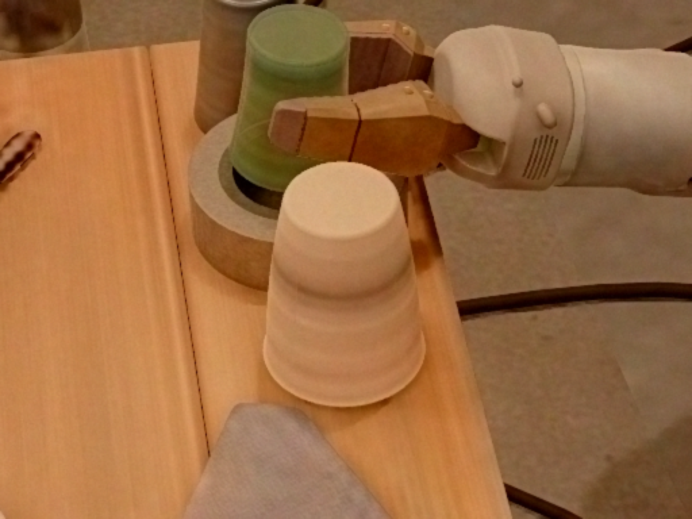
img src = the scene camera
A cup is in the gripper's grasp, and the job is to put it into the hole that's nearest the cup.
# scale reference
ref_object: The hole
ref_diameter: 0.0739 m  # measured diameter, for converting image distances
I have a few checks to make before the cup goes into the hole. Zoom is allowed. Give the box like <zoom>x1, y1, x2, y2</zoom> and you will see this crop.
<zoom>180, 0, 440, 260</zoom>
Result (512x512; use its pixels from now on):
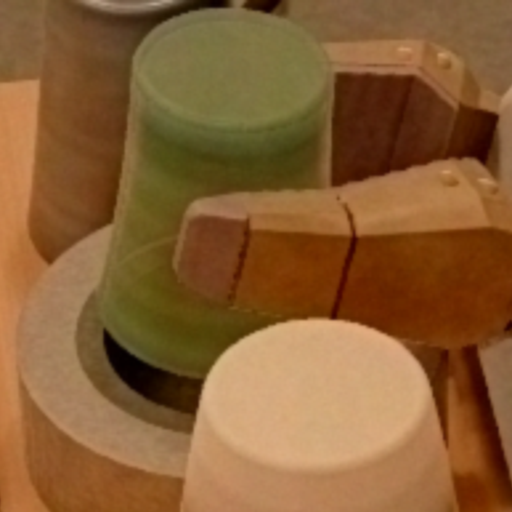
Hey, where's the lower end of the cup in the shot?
[217, 304]
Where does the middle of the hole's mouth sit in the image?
[231, 332]
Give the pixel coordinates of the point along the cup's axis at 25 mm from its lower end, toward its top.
[221, 235]
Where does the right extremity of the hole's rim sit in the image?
[360, 327]
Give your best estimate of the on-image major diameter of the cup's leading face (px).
242
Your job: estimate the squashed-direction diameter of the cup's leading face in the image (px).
152
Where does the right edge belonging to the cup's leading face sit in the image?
[338, 307]
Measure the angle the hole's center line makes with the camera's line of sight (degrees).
50
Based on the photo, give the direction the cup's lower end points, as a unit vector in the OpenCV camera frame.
[-0.07, 0.75, 0.66]
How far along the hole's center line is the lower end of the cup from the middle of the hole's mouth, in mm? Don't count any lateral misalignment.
6.5 mm
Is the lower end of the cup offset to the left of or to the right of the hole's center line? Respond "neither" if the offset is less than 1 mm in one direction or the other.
left
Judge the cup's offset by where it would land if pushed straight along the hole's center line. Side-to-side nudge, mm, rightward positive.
3.9 mm
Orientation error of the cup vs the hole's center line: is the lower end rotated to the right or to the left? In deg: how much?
5° left
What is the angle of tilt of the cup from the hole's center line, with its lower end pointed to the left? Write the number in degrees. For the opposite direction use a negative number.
5
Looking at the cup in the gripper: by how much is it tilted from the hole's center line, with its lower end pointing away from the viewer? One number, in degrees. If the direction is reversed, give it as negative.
-1
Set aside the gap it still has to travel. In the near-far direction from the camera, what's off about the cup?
It's too far from the camera.
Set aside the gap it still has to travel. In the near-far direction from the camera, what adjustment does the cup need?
Move it nearer the camera.
